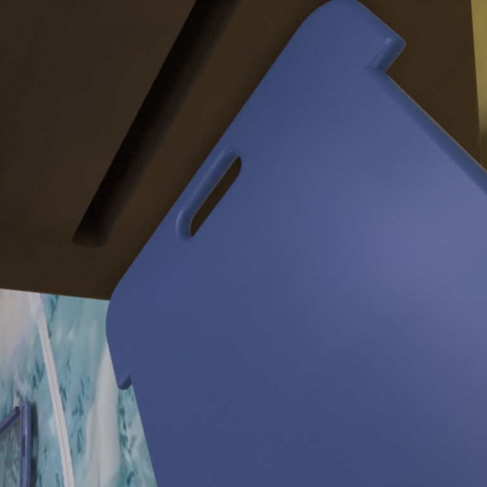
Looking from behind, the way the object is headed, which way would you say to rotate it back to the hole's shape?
Counterclockwise.
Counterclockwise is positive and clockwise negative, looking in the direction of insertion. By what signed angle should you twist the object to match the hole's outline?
+4.3°
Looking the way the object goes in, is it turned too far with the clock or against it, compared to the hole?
With it
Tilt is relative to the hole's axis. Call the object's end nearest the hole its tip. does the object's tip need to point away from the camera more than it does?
no
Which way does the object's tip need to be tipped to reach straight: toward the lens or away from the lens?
Toward the lens, by 2.0°.
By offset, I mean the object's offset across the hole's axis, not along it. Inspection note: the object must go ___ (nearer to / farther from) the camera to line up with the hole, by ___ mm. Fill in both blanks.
Nearer to, 2.7 mm
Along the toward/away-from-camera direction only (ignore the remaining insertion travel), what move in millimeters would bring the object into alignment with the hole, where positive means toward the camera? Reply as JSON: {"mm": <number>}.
{"mm": 2.7}
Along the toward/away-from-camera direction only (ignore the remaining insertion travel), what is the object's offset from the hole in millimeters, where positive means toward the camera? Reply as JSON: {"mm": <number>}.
{"mm": -2.7}
